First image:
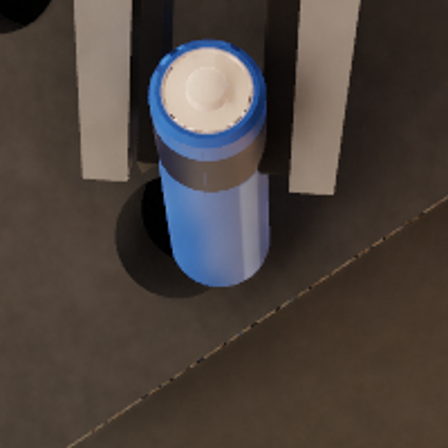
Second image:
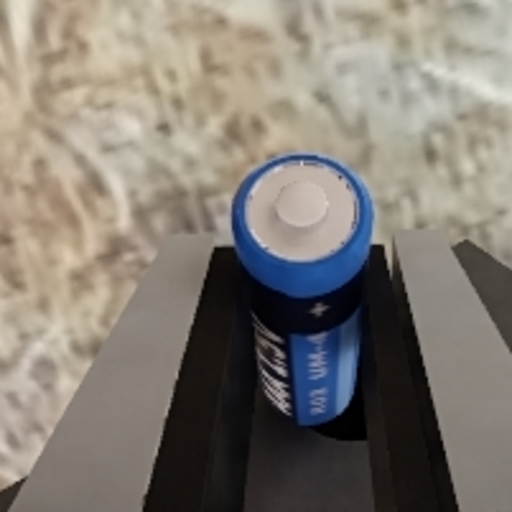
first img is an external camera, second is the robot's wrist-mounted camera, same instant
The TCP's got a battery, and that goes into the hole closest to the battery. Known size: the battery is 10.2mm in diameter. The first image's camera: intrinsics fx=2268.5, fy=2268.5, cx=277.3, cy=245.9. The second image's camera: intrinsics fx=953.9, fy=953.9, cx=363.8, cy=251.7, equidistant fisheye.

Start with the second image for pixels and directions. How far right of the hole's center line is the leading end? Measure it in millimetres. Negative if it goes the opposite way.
-5
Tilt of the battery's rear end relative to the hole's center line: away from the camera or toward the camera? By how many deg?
toward, 26°
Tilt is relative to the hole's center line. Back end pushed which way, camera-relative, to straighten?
Away from the camera.
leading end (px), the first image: [220, 242]
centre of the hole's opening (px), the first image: [177, 236]
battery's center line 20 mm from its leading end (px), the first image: [214, 176]
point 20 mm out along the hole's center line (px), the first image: [157, 263]
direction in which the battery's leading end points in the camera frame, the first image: [0.00, 0.31, 0.95]
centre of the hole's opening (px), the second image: [351, 396]
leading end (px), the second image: [308, 382]
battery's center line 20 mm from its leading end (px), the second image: [306, 319]
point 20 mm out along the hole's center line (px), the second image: [356, 259]
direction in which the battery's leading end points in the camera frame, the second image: [-0.04, 0.42, 0.91]
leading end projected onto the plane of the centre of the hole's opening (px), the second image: [308, 396]
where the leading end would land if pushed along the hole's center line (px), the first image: [222, 239]
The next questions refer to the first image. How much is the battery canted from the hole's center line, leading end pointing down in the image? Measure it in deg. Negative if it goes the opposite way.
26
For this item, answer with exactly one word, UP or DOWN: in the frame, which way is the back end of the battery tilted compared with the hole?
UP
